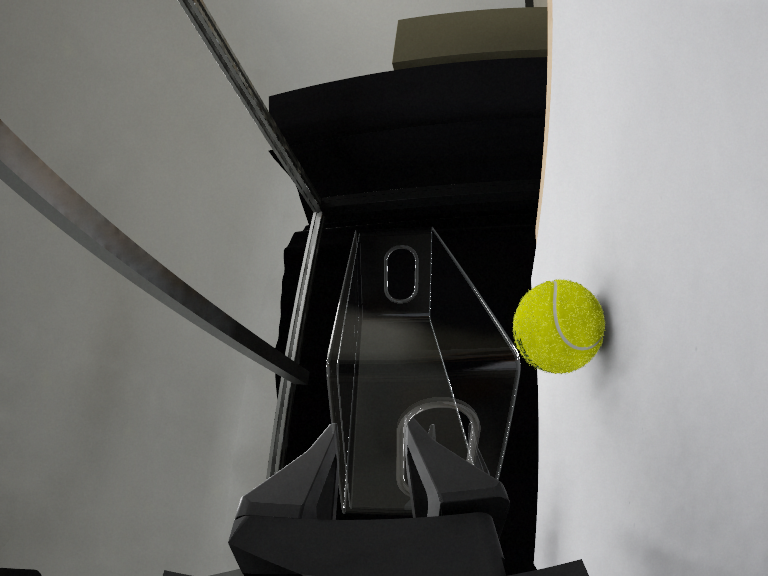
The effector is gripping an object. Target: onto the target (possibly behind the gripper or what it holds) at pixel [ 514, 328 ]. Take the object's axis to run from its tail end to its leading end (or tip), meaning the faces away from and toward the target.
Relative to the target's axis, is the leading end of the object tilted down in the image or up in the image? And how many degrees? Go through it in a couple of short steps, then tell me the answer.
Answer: Leading end at [454, 328]
50 mm back along its center line: [383, 330]
If it were straight, that would be at [385, 329]
The difference has a component of 0.6 px down in the image
At about 1.41 px/mm, that's 0.6 / 1.41 = 0.4 mm
Its tail end leans asin(0.4 / 50) = 0° that way
So: 0°
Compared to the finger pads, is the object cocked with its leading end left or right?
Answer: Right
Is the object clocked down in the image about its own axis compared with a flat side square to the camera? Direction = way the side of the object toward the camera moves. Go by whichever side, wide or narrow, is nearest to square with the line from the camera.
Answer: Yes
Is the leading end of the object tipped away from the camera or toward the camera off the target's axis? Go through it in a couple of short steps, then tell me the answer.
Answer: If it were straight, the object would be seen about 95° from end-on
It's seen about 79° from end-on
Its tail end leans 95 - 79 = 16° toward the camera, so its leading end points away from the camera
So: Away
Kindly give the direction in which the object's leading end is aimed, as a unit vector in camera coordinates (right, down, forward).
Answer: [1.00, -0.02, 0.02]
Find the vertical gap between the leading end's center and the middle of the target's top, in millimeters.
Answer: 42.2 mm
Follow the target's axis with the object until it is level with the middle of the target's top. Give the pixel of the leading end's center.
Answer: [514, 326]
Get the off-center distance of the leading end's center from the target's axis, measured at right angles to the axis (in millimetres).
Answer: 4.3 mm
